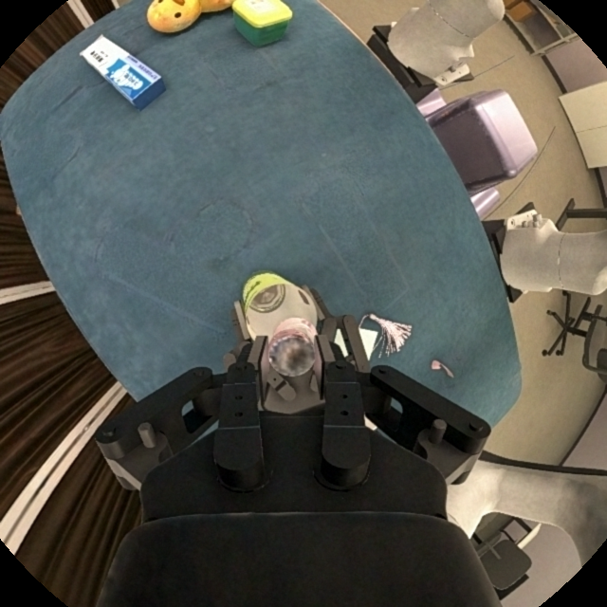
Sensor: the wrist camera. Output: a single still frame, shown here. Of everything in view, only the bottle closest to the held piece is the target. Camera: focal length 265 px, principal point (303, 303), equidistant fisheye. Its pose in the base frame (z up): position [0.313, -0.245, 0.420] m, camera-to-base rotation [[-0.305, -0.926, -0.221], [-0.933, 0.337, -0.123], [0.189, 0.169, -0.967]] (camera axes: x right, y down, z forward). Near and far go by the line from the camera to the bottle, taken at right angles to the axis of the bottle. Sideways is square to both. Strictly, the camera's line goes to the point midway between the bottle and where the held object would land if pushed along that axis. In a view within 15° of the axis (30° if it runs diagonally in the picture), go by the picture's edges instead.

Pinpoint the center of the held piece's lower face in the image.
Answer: (291, 350)
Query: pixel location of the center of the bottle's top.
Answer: (297, 343)
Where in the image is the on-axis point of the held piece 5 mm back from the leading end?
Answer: (291, 354)
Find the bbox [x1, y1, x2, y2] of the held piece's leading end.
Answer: [268, 329, 314, 370]
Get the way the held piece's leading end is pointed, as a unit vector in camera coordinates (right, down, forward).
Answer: [-0.04, -0.27, 0.96]
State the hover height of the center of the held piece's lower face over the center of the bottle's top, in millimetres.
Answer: 12.7
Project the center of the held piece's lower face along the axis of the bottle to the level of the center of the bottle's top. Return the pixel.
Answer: (288, 343)
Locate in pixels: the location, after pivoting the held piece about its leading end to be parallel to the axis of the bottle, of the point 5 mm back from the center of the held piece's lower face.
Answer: (292, 353)
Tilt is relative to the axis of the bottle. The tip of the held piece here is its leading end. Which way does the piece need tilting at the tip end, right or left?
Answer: Left
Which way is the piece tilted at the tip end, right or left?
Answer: Right
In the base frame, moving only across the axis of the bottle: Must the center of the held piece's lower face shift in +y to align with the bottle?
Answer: No
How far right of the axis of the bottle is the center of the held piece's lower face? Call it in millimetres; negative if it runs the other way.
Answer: -5.9
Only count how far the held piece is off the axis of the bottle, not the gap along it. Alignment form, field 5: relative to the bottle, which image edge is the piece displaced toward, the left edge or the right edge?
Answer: Left edge
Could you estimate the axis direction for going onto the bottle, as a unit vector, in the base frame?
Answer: [0.00, 0.00, -1.00]
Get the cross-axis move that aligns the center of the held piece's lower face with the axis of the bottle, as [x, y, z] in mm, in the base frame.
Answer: [-1.8, -6.1, 0.0]
